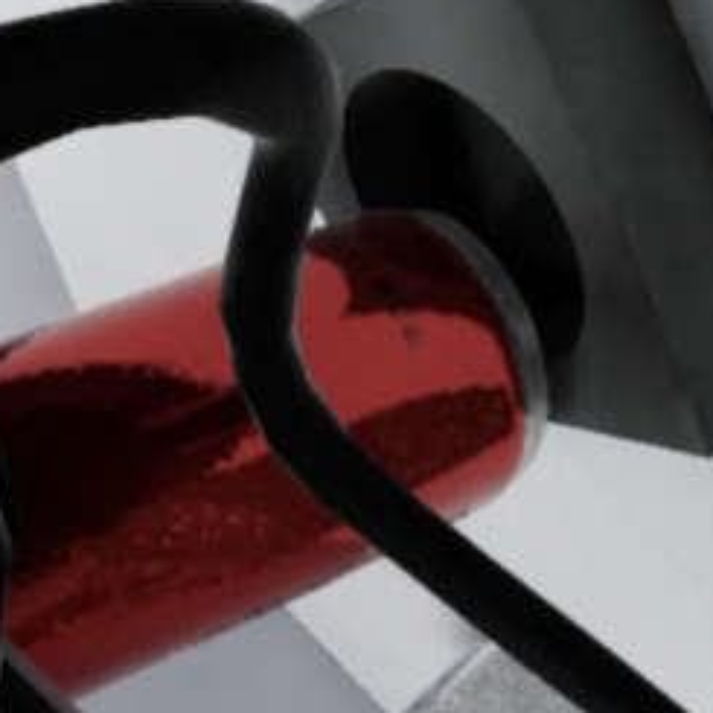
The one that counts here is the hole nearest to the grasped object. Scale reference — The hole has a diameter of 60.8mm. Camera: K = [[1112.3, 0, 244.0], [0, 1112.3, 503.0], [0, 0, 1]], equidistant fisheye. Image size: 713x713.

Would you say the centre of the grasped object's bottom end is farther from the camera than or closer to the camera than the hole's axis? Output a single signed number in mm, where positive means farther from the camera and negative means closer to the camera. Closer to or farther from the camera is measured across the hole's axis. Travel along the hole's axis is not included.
13.3
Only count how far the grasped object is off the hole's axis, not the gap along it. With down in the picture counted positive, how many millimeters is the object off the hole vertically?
18.0 mm
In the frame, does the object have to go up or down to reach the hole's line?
It has to go up in the frame.
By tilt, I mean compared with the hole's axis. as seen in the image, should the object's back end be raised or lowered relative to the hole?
it should be lowered.
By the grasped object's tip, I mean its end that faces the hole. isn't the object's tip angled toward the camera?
no
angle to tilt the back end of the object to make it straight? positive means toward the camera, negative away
-5°
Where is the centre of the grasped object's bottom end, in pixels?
(456, 345)
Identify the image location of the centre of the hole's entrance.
(455, 224)
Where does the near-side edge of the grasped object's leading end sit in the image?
(529, 305)
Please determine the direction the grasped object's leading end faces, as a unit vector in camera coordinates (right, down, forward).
[0.87, -0.38, 0.31]
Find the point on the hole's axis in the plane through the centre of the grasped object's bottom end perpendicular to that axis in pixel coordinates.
(426, 244)
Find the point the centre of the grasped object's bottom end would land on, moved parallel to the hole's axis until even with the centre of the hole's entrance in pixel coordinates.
(483, 326)
